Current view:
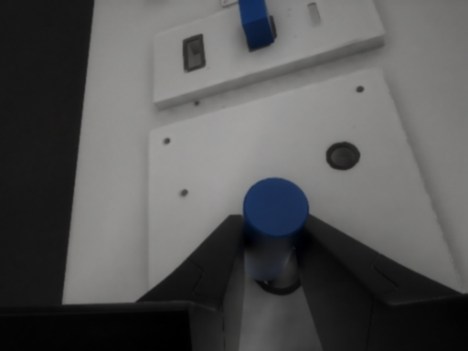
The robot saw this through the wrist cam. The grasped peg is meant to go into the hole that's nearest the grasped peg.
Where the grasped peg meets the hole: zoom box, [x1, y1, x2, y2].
[120, 120, 330, 330]
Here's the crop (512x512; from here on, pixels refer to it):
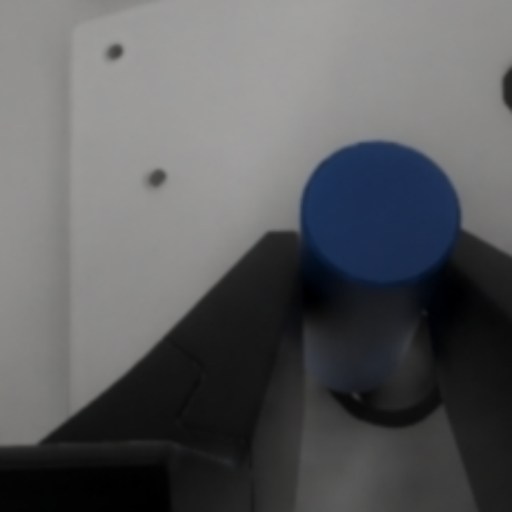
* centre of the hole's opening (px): (389, 352)
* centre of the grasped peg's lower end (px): (350, 339)
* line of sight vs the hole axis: 15°
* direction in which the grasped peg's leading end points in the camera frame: [0.01, 0.47, 0.88]
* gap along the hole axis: 4.2 mm
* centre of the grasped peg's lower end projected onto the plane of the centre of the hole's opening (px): (356, 344)

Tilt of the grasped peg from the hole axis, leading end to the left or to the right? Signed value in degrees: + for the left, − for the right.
17

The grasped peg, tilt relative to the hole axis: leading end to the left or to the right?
left

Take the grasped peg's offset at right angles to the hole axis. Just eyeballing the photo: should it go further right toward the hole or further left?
It should go further right.

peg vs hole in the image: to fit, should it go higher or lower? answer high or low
low

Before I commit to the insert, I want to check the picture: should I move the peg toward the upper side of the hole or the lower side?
Move it toward the lower side in the picture.

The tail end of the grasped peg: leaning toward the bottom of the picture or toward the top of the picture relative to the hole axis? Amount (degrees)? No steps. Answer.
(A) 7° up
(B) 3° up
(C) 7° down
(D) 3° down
B

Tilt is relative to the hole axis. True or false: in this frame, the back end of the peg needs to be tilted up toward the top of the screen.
False
